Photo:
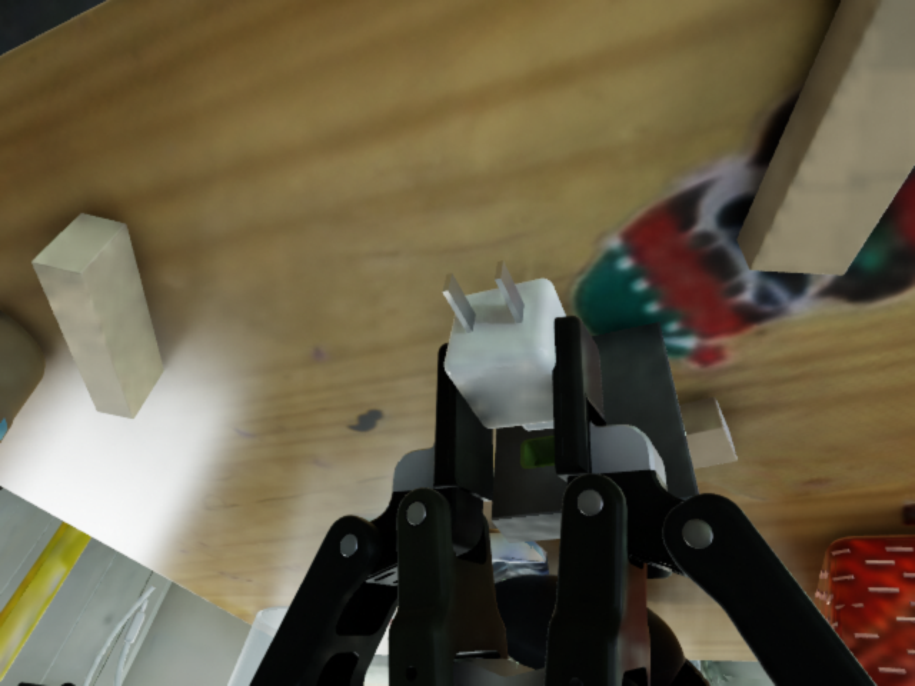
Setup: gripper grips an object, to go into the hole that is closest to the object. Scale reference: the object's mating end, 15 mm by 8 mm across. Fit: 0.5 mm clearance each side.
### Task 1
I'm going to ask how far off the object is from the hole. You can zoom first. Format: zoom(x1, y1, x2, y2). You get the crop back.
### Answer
zoom(400, 280, 650, 530)
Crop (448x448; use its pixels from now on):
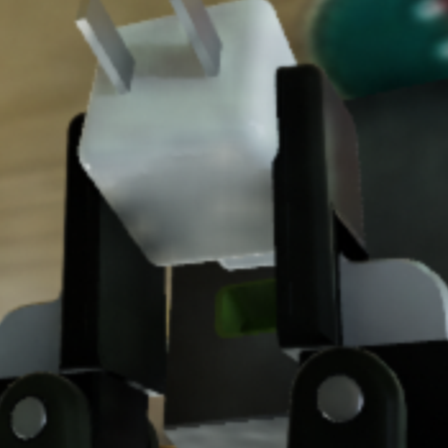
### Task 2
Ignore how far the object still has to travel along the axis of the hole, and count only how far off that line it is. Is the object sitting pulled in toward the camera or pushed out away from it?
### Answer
Pushed out away from the camera, 2.8 mm.
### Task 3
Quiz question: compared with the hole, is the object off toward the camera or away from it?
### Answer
Away from it
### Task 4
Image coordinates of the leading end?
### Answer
(267, 249)
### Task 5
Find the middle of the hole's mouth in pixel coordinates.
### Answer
(267, 305)
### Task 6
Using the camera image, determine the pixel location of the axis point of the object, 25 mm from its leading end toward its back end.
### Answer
(215, 153)
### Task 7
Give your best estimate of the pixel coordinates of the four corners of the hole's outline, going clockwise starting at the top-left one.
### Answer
(222, 289), (314, 275), (317, 322), (221, 335)
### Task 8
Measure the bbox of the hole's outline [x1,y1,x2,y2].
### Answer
[221, 275, 317, 335]
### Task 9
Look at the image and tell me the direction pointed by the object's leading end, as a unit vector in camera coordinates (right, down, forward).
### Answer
[0.41, 0.65, 0.64]
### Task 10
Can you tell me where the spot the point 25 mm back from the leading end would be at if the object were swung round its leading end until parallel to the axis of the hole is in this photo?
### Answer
(218, 151)
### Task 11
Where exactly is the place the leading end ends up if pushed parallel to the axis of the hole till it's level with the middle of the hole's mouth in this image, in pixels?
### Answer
(283, 281)
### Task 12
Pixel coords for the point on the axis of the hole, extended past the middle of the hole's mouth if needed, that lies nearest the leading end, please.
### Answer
(251, 274)
